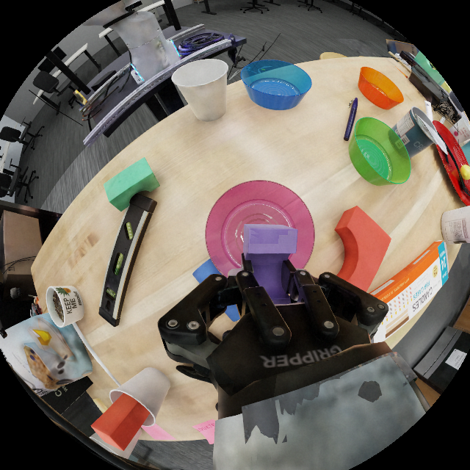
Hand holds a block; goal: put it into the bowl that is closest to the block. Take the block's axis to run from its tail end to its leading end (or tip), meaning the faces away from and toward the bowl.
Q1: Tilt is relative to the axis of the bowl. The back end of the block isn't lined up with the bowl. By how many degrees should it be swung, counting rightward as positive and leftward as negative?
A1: -7.5°
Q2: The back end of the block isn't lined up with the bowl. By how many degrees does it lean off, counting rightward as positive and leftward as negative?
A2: +7.5°
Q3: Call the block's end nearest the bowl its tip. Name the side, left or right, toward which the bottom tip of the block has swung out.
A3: left
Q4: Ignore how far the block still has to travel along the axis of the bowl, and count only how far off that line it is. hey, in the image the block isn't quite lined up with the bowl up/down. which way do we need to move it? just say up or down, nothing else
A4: up
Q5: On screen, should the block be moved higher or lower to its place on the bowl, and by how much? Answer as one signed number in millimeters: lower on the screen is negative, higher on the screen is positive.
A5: +30.3 mm
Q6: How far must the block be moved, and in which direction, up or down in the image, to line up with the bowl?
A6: 30.3 mm up
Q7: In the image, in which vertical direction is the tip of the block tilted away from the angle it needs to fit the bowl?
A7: Up
